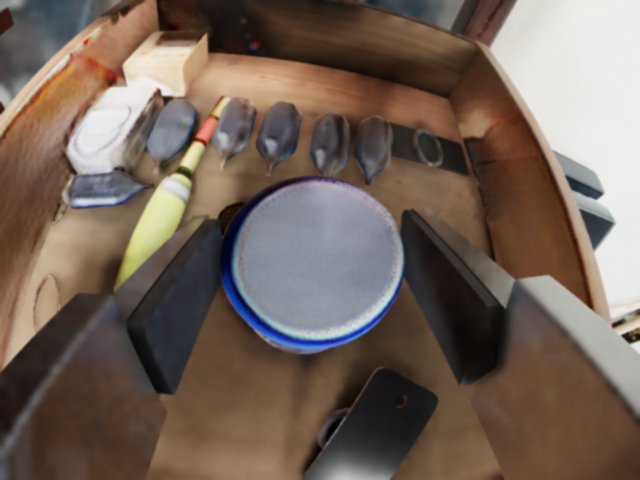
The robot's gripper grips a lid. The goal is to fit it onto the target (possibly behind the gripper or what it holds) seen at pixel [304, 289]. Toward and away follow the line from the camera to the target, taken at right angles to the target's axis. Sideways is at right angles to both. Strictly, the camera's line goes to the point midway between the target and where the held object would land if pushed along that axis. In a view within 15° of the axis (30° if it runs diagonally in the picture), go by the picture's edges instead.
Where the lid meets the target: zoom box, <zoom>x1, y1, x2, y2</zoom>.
<zoom>140, 130, 460, 450</zoom>
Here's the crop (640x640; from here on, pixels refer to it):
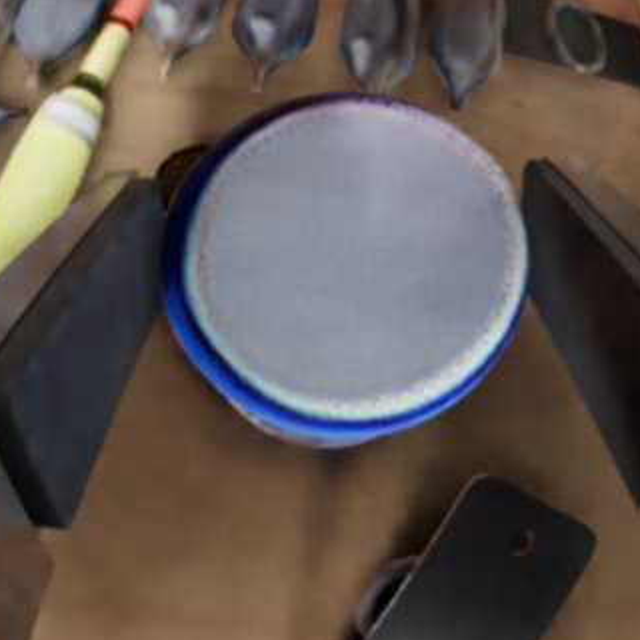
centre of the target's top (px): (328, 319)
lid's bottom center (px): (344, 258)
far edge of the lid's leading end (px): (399, 123)
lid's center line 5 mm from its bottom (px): (343, 241)
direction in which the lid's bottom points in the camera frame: [-0.01, 0.47, 0.88]
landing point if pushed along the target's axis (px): (314, 332)
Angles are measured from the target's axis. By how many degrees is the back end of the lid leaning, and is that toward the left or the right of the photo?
10°, toward the left.
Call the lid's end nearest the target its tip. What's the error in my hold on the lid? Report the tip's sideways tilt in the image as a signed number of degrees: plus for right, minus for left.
10°
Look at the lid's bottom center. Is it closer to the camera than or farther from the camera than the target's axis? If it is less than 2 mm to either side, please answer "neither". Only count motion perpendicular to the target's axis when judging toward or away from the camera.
closer
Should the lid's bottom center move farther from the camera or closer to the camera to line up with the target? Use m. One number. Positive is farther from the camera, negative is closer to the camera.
0.0034
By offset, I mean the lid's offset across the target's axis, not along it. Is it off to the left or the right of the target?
left
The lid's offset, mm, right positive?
-1.3 mm
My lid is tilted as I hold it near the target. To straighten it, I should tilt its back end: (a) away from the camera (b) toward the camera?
a
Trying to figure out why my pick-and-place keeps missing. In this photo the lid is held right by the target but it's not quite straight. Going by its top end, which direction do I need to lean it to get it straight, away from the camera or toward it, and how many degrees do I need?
Away from the camera, 4°
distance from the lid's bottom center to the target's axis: 0.0036 m
